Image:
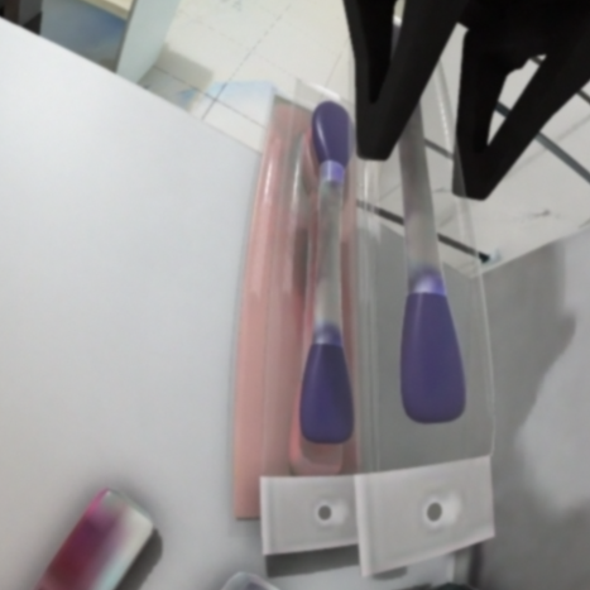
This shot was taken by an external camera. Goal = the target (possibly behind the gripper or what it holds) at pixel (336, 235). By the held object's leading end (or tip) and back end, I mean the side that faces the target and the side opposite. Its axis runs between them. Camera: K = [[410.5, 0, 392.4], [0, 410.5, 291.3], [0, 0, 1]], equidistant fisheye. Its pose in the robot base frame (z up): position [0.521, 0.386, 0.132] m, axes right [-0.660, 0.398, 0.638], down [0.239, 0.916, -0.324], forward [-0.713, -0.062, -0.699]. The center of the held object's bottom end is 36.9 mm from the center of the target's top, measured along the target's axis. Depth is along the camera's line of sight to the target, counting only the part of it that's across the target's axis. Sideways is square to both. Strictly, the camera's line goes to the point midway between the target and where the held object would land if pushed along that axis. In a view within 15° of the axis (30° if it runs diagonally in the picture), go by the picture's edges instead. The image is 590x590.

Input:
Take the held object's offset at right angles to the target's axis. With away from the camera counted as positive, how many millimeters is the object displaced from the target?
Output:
-6.2 mm

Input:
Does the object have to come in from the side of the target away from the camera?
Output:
No

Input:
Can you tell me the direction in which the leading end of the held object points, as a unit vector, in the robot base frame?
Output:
[-0.10, 0.00, -1.00]

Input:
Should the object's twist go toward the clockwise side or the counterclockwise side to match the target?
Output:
clockwise

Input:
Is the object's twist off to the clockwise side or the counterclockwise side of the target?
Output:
counterclockwise

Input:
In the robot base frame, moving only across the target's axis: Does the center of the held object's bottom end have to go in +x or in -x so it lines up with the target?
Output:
-x

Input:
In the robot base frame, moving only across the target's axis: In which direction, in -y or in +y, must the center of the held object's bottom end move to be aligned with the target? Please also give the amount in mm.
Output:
-y, 10.1 mm

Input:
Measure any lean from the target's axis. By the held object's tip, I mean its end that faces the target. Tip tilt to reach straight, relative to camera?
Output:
5° toward the camera.

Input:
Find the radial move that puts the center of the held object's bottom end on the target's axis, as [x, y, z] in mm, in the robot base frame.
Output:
[-3.2, -10.1, 0.0]

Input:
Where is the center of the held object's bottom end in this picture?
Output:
[408, 215]

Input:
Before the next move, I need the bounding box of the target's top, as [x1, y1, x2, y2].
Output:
[288, 105, 376, 420]

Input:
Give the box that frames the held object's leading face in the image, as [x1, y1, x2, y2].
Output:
[346, 8, 490, 575]

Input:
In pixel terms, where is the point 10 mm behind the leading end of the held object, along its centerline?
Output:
[429, 199]

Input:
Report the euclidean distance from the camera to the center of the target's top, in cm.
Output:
15.3 cm

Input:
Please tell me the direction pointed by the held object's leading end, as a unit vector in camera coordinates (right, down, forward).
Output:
[-0.57, 0.30, 0.77]

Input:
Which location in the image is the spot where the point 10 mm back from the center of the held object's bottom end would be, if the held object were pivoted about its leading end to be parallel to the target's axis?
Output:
[431, 199]

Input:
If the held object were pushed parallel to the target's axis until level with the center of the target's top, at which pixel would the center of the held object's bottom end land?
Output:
[340, 261]
